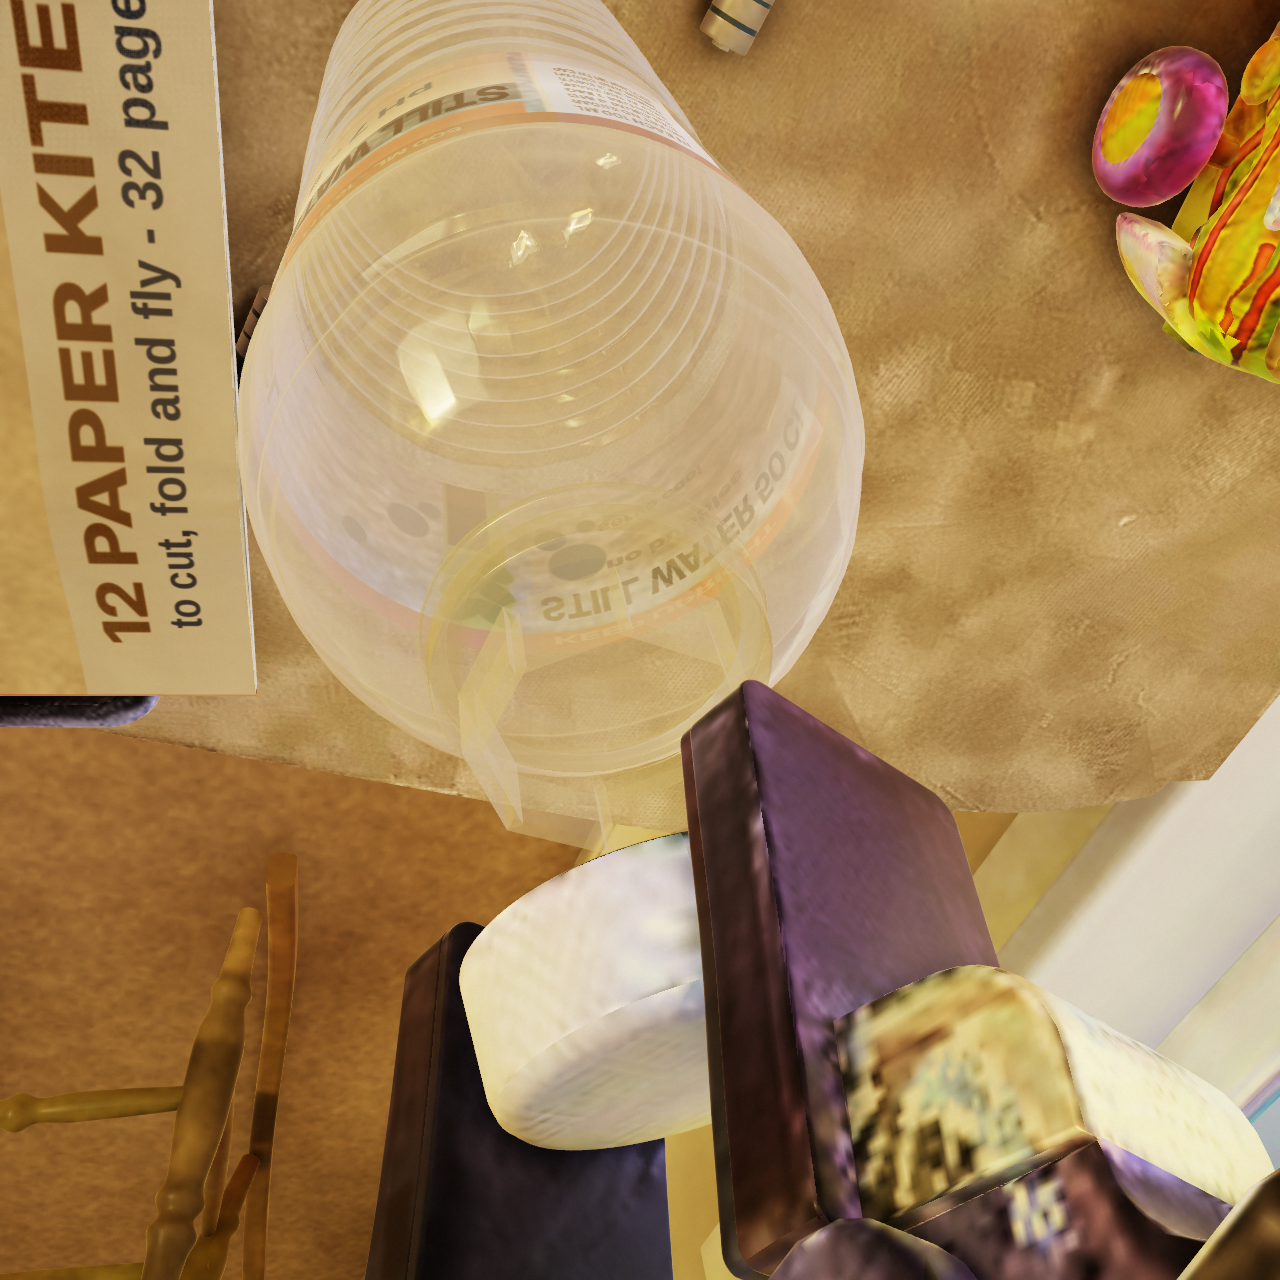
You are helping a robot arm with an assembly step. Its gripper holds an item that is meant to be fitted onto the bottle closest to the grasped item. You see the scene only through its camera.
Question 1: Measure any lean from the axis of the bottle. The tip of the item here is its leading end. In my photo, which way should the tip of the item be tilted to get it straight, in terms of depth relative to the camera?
Away from the camera

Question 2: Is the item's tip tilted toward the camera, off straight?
Yes.

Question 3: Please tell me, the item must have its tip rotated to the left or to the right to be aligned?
To the right.

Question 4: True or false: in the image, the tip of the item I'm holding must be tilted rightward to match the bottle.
True

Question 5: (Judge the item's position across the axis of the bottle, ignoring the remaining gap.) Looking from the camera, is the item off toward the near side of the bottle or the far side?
Far side

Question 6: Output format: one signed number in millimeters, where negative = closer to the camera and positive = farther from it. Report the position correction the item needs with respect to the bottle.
-7.9
